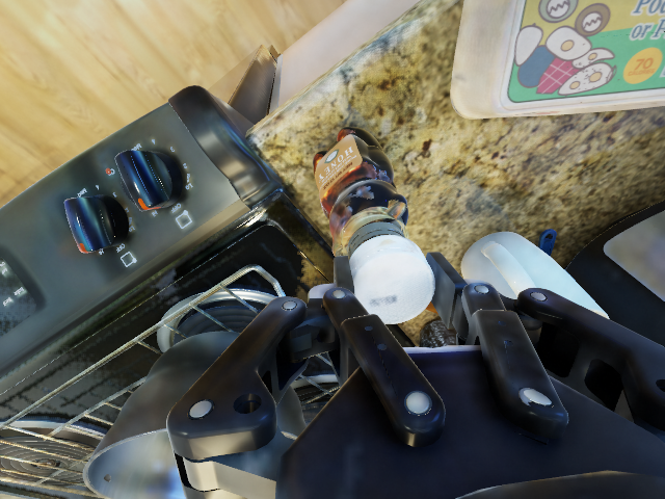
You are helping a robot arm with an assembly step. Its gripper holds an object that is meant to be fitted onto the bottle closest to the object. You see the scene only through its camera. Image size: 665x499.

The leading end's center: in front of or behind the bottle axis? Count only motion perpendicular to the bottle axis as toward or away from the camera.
in front
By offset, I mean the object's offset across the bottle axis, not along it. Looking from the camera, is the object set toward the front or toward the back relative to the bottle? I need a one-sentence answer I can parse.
It is set toward the front.
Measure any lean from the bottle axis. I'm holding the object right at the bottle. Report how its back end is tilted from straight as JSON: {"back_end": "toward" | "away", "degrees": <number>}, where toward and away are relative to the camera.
{"back_end": "toward", "degrees": 14}
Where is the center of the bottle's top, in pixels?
[380, 258]
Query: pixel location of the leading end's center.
[386, 271]
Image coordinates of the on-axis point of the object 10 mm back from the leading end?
[389, 280]
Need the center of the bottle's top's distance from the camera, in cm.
18.7 cm
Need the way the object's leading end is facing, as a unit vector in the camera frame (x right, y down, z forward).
[-0.03, -0.42, 0.91]
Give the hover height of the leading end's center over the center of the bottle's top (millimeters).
14.4
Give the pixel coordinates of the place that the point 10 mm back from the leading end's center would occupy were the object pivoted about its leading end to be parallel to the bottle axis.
[390, 284]
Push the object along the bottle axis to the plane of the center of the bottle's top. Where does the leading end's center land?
[380, 254]
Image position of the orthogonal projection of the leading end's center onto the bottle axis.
[386, 275]
